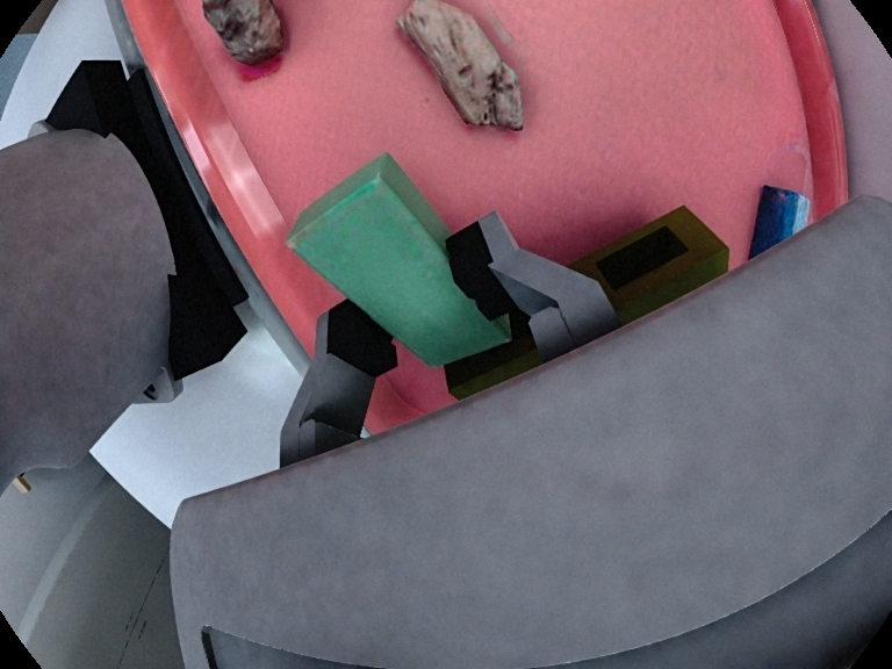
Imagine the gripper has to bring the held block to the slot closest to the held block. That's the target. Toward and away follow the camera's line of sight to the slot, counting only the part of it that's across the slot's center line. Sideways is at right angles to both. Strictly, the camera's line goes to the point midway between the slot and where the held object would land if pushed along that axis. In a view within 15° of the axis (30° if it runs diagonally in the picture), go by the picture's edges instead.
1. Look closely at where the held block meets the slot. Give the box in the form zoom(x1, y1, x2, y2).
zoom(210, 140, 560, 490)
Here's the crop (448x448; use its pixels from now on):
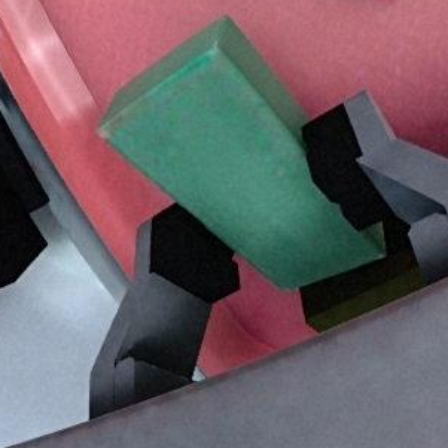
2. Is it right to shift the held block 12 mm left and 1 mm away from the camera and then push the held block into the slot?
No. That move goes the wrong way. Twist the held block 8.8° counterclockwise, as seen from its tail end. Shift the held block 12 mm right and 1 mm away from the camera. Then guide it straight in.
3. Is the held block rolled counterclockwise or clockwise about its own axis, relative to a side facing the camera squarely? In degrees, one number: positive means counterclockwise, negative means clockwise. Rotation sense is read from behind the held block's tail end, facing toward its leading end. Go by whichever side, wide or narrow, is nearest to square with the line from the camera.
-30.9
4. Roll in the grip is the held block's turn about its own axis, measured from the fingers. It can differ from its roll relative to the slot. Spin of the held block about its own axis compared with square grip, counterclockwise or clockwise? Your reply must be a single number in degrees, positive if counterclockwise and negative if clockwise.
-7.2
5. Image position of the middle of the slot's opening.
(378, 238)
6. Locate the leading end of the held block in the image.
(332, 255)
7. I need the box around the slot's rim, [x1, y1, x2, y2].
[325, 194, 438, 284]
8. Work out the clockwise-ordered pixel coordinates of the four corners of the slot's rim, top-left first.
(325, 244), (420, 194), (438, 232), (334, 284)
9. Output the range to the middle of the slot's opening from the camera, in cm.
12.1 cm
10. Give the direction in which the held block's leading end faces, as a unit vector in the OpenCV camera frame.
[0.52, 0.52, 0.67]
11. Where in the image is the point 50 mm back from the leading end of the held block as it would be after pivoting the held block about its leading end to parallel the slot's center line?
(200, 117)
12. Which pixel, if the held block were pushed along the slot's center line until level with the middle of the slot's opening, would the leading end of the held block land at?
(345, 269)
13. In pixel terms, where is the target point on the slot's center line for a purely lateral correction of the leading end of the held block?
(366, 222)
